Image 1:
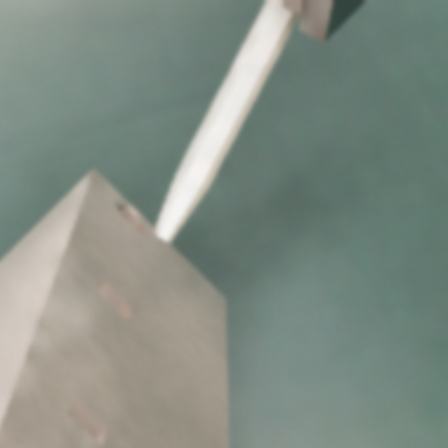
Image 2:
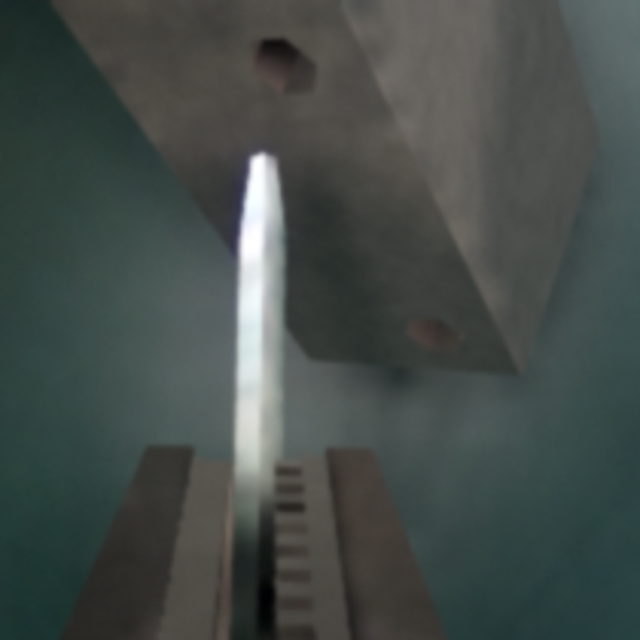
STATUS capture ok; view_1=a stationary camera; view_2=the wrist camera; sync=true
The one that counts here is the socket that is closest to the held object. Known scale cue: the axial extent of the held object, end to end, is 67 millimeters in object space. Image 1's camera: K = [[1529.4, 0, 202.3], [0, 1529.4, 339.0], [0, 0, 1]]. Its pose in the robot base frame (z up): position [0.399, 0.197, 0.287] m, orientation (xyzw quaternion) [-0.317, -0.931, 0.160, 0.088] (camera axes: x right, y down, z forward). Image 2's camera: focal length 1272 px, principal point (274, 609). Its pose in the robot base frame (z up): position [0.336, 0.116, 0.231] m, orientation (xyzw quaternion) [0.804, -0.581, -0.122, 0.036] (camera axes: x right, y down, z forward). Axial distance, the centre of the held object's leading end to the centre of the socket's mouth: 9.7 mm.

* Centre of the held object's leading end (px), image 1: (162, 237)
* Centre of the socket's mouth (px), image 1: (114, 299)
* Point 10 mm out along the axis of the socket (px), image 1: (171, 245)
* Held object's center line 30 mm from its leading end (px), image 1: (277, 18)
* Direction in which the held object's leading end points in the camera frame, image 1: [-0.47, 0.87, 0.16]
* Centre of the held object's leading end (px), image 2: (263, 161)
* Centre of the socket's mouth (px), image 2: (282, 67)
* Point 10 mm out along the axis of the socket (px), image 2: (244, 158)
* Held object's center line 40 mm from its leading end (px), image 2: (256, 594)
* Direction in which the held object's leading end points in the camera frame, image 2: [0.01, -0.95, 0.30]
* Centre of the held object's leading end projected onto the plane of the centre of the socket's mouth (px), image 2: (299, 74)
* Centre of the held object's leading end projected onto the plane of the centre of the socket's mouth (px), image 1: (107, 290)

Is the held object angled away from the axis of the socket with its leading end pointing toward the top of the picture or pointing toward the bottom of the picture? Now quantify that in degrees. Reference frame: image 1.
Down, 18.3 deg

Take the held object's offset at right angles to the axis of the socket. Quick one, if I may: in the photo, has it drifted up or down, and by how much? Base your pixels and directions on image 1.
Up, 1.5 mm

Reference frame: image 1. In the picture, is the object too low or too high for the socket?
It's too high in the picture.

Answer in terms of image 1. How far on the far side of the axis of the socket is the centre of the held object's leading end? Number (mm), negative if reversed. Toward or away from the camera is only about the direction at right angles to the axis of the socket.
0.7

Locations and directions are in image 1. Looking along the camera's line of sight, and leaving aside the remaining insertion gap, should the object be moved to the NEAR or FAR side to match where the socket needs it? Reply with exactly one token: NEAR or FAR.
NEAR

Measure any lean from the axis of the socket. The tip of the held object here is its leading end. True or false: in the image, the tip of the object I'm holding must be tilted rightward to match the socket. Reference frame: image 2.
True

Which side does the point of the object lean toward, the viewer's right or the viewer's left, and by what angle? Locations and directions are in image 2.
The viewer's left, 17.8°
